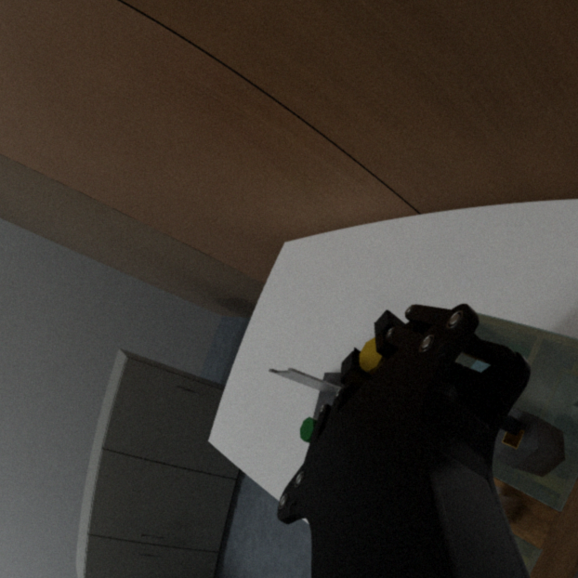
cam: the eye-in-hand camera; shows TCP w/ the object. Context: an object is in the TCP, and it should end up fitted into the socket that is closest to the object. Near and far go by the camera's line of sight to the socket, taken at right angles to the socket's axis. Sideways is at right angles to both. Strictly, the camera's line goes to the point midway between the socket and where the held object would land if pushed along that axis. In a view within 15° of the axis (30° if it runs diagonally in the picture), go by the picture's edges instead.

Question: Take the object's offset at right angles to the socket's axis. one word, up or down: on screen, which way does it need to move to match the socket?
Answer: down
